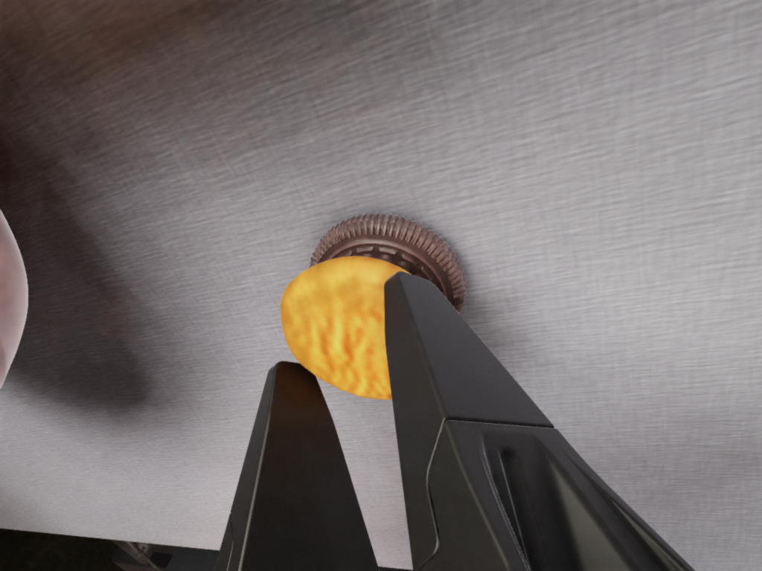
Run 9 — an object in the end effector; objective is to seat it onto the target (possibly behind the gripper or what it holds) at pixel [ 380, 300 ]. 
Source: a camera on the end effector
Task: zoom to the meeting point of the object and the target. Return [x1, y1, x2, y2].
[220, 200, 530, 510]
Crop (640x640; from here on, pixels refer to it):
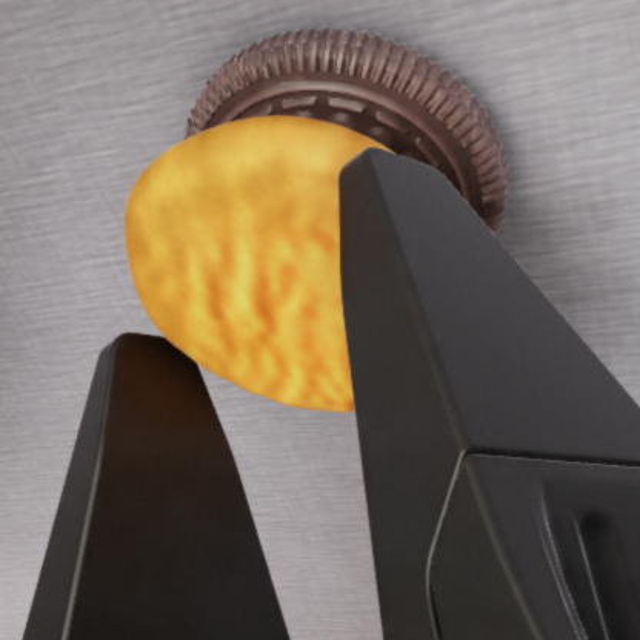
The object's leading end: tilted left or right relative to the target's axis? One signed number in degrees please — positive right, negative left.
1.3
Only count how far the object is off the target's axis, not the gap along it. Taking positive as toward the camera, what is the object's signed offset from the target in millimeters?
+5 mm
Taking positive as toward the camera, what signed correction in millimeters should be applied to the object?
-5 mm
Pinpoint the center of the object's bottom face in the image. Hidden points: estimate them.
(312, 261)
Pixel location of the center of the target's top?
(330, 207)
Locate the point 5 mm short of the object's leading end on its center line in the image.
(300, 291)
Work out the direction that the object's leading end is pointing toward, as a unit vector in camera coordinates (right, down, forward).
[0.26, -0.62, 0.74]
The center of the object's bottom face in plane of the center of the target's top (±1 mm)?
no
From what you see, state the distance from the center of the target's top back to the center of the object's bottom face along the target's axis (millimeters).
15
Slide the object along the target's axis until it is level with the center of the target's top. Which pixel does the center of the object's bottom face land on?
(341, 180)
